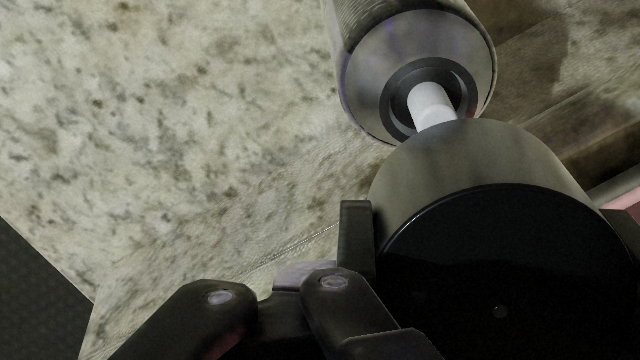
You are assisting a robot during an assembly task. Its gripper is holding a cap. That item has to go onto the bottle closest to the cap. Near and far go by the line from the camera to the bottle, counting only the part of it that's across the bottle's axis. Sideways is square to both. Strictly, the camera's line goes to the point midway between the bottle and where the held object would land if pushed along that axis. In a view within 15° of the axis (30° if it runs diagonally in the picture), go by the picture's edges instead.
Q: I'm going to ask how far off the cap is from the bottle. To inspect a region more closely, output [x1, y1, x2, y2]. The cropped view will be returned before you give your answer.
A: [280, 30, 610, 360]
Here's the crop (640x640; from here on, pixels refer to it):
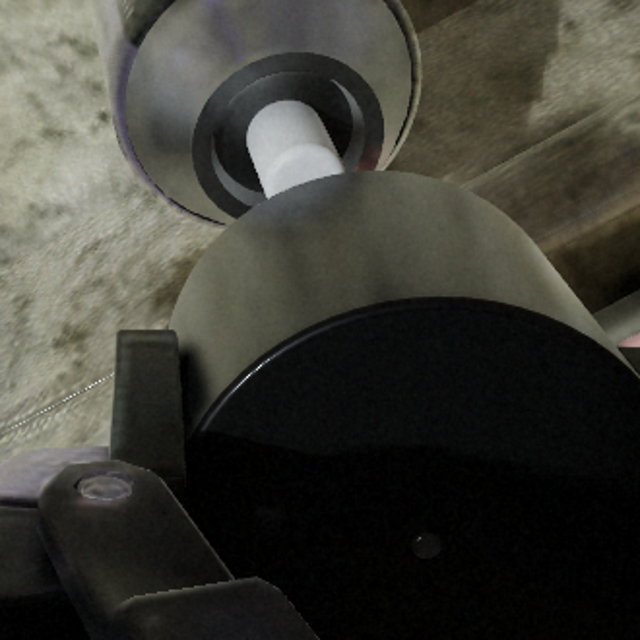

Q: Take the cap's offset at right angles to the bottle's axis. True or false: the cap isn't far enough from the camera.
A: False

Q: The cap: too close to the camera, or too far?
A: Too far

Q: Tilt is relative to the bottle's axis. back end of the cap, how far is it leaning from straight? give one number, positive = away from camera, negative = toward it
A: -14°

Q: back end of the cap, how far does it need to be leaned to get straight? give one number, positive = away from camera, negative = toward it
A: +14°
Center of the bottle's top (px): (306,184)
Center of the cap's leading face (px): (365,363)
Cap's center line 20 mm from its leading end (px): (388,429)
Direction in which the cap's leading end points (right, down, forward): [0.06, -0.33, 0.94]
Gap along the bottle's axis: 33.8 mm
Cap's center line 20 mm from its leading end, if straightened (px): (405,460)
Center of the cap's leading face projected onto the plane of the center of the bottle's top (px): (311,235)
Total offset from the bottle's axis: 8.7 mm
